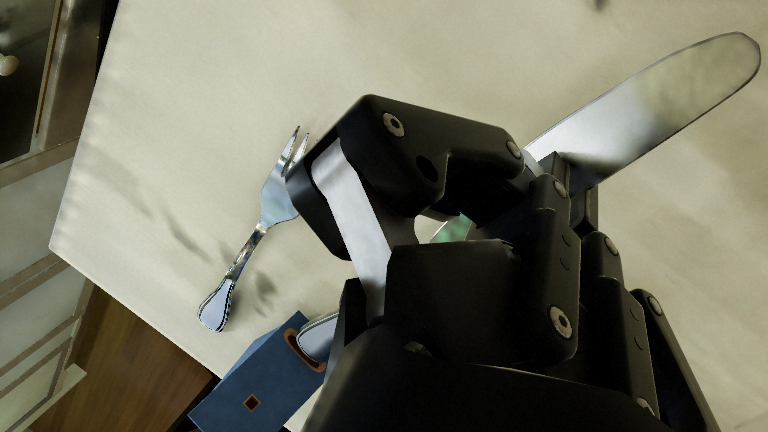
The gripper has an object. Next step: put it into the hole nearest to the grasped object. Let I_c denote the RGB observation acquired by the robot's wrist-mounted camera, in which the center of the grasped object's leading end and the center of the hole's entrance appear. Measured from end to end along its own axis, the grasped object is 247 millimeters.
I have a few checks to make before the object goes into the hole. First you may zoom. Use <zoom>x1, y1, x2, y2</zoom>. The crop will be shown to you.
<zoom>270, 290, 370, 390</zoom>
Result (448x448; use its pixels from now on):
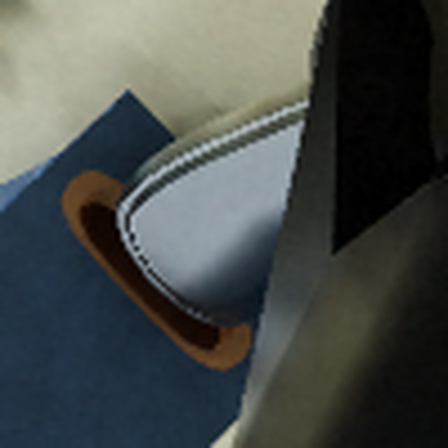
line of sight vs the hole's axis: 9°
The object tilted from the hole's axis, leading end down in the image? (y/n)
yes
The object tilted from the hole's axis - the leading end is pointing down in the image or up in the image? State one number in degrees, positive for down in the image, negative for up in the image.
12
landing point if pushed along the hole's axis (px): (156, 275)
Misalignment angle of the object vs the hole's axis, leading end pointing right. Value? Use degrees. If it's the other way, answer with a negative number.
-19
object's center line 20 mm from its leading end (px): (232, 221)
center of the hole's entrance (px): (156, 269)
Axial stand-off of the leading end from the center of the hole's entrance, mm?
Unclear when looking along the axis: roughly 0 to 9 mm. A look from the side would settle it.
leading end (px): (158, 273)
